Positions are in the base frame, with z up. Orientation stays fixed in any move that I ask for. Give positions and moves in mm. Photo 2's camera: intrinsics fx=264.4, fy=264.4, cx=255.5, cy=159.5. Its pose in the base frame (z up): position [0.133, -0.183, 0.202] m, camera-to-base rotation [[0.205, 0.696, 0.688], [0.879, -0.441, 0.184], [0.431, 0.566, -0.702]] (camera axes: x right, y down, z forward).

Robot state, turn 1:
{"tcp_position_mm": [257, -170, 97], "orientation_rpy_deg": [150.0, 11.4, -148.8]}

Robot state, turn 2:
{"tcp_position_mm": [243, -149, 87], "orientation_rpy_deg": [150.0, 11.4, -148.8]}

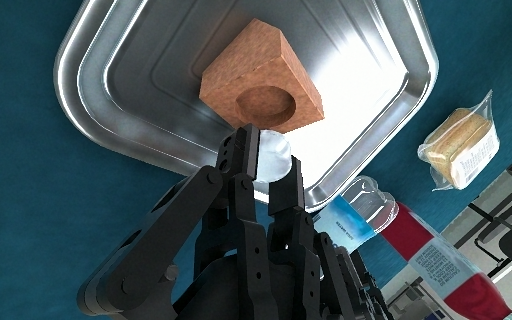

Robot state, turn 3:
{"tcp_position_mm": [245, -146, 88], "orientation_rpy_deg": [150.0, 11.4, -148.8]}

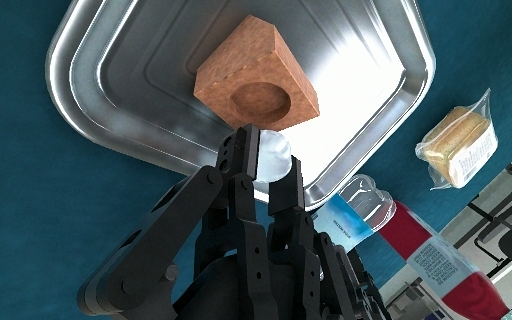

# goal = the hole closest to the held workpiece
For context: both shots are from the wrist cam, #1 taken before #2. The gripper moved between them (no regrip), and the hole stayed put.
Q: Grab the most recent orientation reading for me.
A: [150.0, 11.4, -148.8]
